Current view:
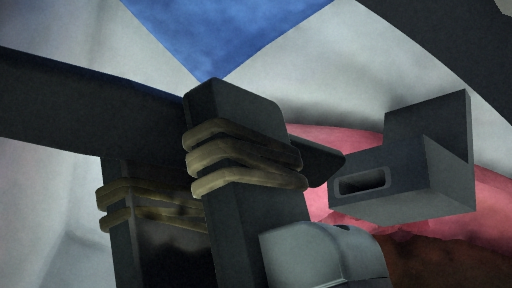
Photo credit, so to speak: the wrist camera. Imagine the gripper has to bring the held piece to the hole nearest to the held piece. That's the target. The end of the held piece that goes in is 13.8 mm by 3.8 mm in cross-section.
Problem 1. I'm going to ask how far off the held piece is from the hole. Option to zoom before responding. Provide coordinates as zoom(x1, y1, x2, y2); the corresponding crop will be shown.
zoom(300, 100, 450, 250)
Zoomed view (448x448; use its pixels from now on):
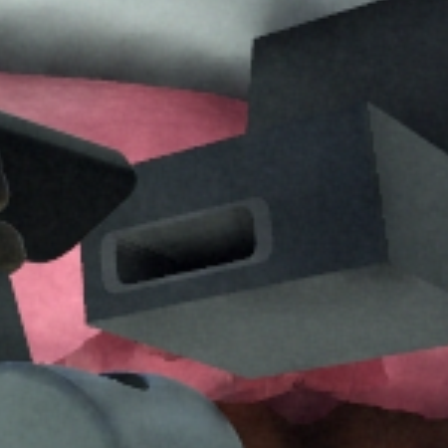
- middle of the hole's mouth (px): (183, 246)
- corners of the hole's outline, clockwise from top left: (114, 236), (251, 203), (257, 256), (118, 287)
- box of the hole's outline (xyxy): [114, 203, 257, 287]
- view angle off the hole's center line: 32°
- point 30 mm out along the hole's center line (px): (6, 171)
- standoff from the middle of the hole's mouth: 1.54 cm
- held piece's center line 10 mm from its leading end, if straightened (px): (32, 183)
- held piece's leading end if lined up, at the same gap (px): (99, 210)
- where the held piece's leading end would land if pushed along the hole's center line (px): (178, 245)
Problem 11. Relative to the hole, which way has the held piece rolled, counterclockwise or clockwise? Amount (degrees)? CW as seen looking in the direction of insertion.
counterclockwise, 29°
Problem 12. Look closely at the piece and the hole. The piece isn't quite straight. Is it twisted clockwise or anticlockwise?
anticlockwise
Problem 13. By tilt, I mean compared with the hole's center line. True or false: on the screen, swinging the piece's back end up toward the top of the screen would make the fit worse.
False
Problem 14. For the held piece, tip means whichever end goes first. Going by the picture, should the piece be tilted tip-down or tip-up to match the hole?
tip-down
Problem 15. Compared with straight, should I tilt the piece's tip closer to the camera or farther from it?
Closer to the camera.
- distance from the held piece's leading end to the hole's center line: 0.06 cm
